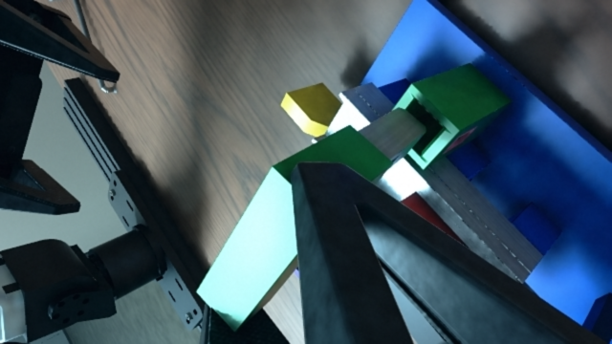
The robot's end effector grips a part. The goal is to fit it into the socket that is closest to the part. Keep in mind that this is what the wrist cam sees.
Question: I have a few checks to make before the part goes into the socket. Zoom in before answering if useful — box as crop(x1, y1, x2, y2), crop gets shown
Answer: crop(300, 40, 480, 220)
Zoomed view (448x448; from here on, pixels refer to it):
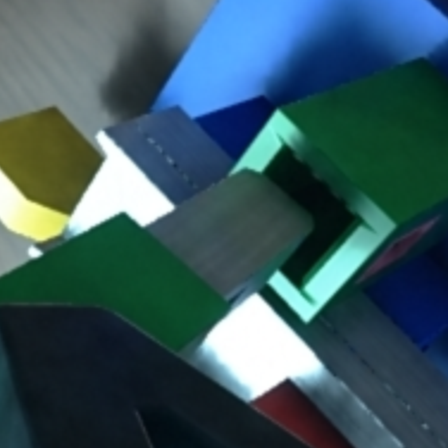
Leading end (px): (267, 219)
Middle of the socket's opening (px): (292, 218)
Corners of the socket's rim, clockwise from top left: (285, 146), (360, 220), (299, 288), (230, 217)
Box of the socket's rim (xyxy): [230, 146, 360, 288]
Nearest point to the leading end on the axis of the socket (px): (286, 221)
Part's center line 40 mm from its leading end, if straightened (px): (107, 294)
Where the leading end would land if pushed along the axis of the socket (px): (273, 216)

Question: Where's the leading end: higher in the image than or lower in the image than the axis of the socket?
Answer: Higher

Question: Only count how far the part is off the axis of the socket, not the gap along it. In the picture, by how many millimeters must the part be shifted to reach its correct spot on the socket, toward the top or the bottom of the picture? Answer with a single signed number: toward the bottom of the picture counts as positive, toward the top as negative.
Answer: +1.7 mm

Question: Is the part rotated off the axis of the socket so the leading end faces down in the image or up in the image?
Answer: Up

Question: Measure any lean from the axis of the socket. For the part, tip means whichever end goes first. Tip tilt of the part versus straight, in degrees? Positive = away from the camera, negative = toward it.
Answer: +10°

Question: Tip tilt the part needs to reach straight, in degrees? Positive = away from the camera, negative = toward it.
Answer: -10°

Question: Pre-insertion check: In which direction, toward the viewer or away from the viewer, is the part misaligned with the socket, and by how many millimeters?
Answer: Away from the viewer, 3.0 mm

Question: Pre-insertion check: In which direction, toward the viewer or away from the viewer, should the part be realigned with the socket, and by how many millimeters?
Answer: Toward the viewer, 3.0 mm

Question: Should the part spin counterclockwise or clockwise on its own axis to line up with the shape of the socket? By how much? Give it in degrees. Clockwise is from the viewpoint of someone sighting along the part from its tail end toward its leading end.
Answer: Clockwise, 1°
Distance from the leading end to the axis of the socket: 3.5 mm
